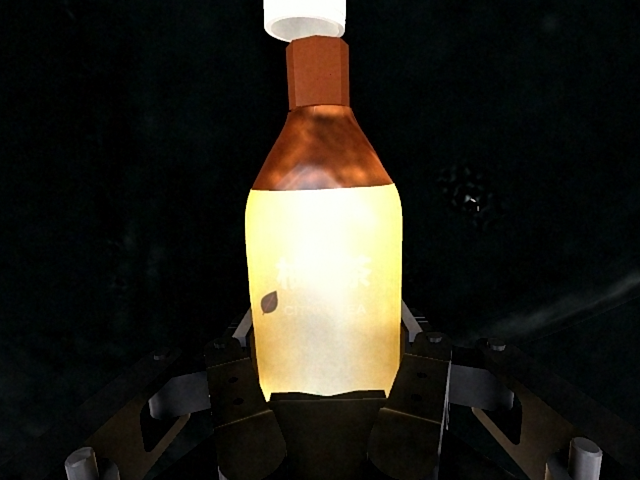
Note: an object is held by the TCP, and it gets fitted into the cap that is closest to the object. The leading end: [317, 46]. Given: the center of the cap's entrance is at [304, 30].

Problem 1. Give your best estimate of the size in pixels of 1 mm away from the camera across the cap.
1.0

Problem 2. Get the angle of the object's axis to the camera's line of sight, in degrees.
73

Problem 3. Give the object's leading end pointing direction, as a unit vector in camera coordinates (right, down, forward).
[-0.04, -0.97, -0.25]

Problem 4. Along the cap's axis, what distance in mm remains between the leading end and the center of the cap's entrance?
4 mm

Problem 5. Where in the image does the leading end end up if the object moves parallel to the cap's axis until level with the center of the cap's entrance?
[317, 33]

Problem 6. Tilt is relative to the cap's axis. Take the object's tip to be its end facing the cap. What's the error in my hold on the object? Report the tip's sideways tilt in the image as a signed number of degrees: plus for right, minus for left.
-4°

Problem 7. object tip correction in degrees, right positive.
4

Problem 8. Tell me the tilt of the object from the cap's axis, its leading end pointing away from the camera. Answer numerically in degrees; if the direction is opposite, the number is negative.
1

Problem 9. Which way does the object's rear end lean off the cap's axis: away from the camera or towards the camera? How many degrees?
1° towards

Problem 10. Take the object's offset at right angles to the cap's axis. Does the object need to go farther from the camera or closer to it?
Closer to the camera, by 2 mm.

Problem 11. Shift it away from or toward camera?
Toward

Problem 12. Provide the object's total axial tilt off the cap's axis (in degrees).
4
